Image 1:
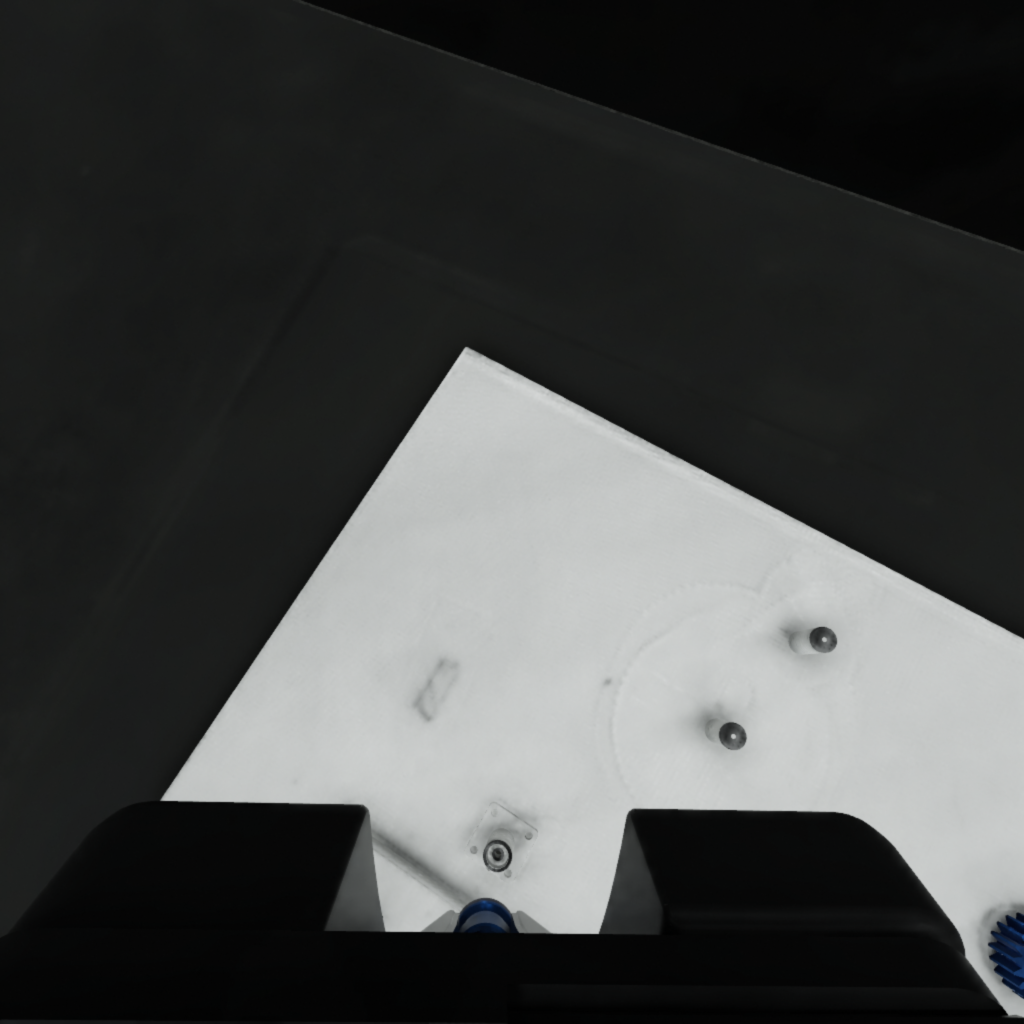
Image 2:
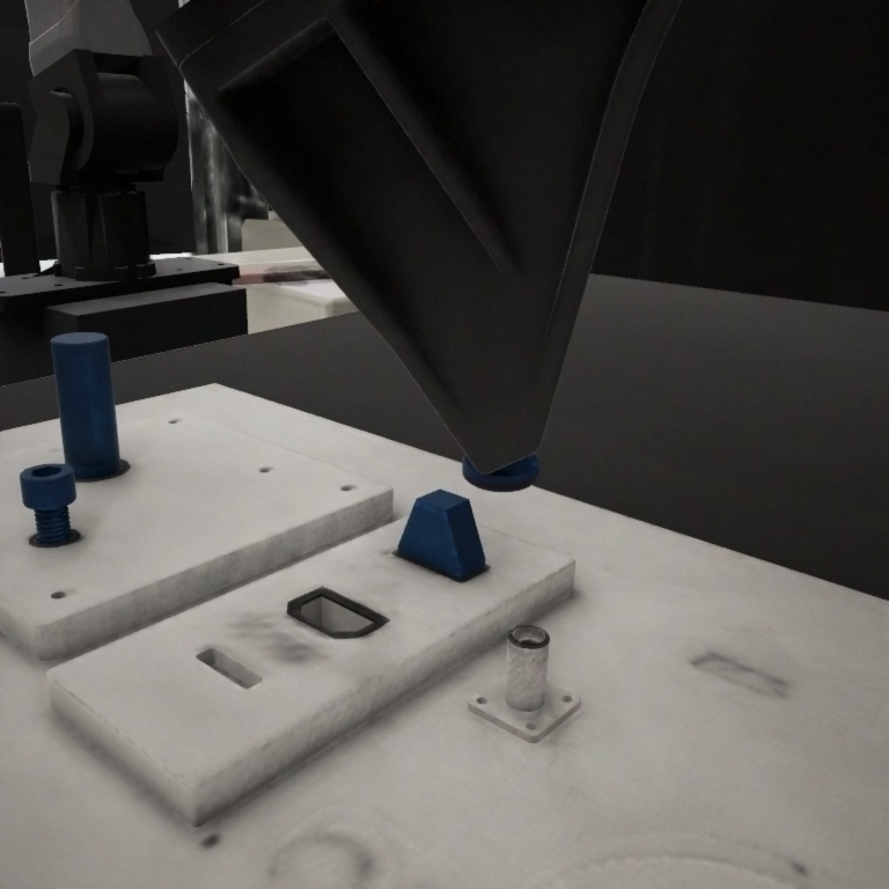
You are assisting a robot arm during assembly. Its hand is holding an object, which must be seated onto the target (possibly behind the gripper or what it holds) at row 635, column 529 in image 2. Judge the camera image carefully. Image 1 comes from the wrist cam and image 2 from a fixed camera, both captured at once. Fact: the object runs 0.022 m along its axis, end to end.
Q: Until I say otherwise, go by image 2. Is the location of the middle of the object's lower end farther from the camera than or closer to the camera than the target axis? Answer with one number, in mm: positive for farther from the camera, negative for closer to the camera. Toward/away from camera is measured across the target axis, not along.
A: 0.8
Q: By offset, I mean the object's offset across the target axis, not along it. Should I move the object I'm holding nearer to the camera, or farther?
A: I should move it nearer.
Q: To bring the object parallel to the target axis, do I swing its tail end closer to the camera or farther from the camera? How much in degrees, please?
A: 5 deg farther
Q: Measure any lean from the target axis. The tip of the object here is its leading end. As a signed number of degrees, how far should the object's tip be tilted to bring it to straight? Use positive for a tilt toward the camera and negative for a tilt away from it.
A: +5°
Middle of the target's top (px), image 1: (497, 856)
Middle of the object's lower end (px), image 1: (484, 931)
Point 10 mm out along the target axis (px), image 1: (494, 866)
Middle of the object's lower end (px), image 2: (500, 475)
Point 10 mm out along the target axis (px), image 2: (531, 590)
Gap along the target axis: 33.5 mm
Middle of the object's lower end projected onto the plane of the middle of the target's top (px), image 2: (492, 630)
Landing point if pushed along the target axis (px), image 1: (496, 885)
